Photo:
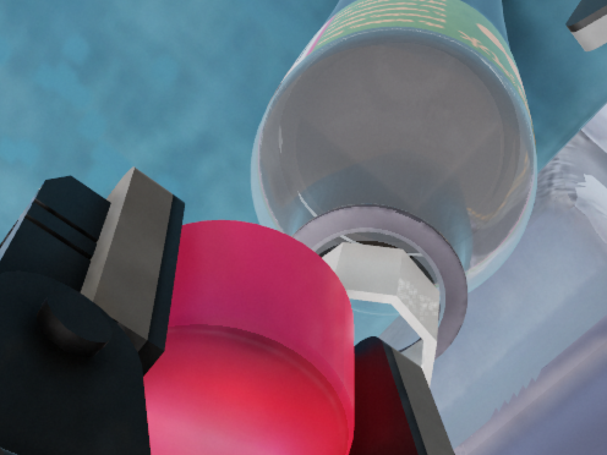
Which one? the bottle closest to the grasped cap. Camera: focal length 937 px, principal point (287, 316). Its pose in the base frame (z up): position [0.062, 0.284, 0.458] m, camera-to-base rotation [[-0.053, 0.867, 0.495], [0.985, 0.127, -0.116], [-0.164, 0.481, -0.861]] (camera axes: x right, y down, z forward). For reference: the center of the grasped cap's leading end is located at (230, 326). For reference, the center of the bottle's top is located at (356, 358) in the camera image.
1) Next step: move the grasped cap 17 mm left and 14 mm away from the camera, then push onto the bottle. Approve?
No. That move goes the wrong way. Swing the grasped cap's back end 7.8° left and 5.9° towards the camera, pivoting on its leading end. Move the grasped cap 17 mm right and 14 mm away from the camera. Then guide it straight on.

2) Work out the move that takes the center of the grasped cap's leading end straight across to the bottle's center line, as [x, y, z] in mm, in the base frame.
[16.7, 14.5, 0.0]

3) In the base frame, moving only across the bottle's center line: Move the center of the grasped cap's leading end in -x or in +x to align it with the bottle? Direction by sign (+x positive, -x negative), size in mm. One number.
17

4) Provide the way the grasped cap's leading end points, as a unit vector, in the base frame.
[-0.13, -0.11, -0.99]

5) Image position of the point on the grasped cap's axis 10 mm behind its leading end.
(220, 380)

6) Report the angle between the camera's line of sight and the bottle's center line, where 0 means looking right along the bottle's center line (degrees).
32.0

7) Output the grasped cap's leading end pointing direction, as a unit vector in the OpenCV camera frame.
[0.06, -0.60, 0.80]

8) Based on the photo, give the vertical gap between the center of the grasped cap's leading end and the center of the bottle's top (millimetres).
23

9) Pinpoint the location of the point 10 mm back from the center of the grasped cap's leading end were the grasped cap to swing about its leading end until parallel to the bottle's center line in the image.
(210, 370)

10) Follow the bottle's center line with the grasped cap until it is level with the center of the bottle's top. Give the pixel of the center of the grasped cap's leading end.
(265, 246)

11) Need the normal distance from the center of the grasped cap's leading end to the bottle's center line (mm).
22
